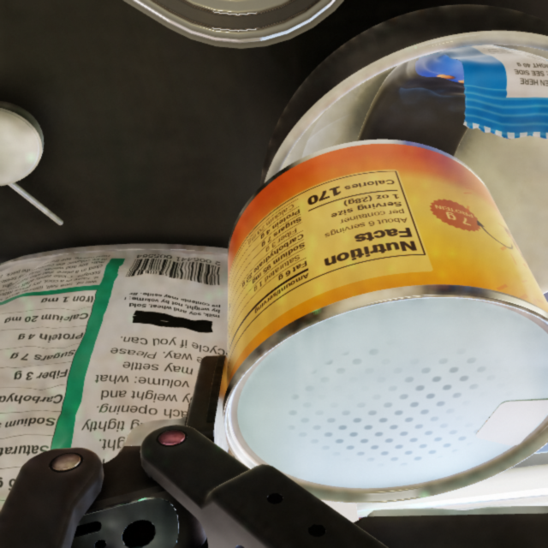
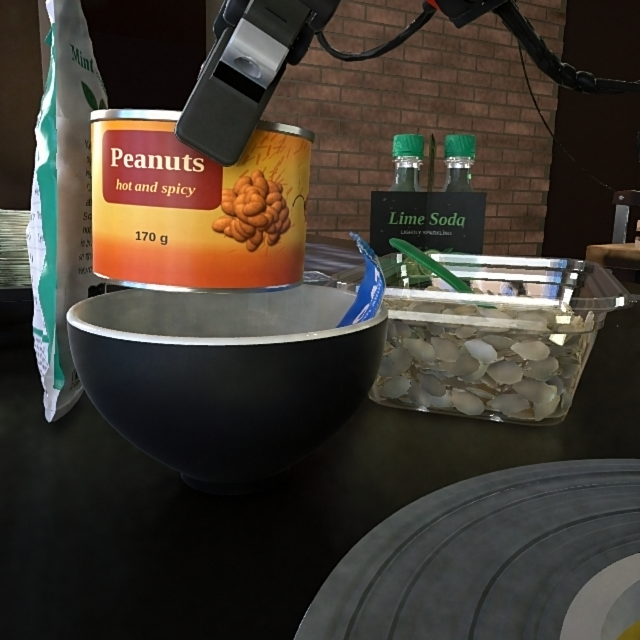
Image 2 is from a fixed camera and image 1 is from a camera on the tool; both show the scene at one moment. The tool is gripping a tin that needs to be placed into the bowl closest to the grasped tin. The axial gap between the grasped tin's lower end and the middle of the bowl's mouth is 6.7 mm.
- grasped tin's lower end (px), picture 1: [361, 256]
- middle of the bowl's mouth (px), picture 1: [446, 216]
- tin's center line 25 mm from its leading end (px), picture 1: [375, 315]
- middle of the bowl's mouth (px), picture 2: [233, 303]
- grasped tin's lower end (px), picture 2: [201, 276]
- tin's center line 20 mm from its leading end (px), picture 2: [202, 227]
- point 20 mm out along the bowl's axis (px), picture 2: [232, 249]
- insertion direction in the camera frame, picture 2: [-0.01, 0.98, 0.20]
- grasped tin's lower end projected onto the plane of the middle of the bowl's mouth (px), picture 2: [201, 292]
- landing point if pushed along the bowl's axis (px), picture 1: [359, 242]

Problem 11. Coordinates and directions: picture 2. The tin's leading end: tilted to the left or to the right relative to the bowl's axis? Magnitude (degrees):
3° left

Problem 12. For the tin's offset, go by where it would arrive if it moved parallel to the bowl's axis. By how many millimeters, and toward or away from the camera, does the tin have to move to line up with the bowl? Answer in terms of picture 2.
25 mm toward the camera.

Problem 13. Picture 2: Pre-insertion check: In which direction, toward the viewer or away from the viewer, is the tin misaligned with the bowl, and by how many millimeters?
Away from the viewer, 25 mm

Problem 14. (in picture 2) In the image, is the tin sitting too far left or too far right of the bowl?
Left

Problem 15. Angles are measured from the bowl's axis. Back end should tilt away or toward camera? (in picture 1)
away

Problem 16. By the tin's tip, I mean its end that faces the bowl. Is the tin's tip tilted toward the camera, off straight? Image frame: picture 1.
No.
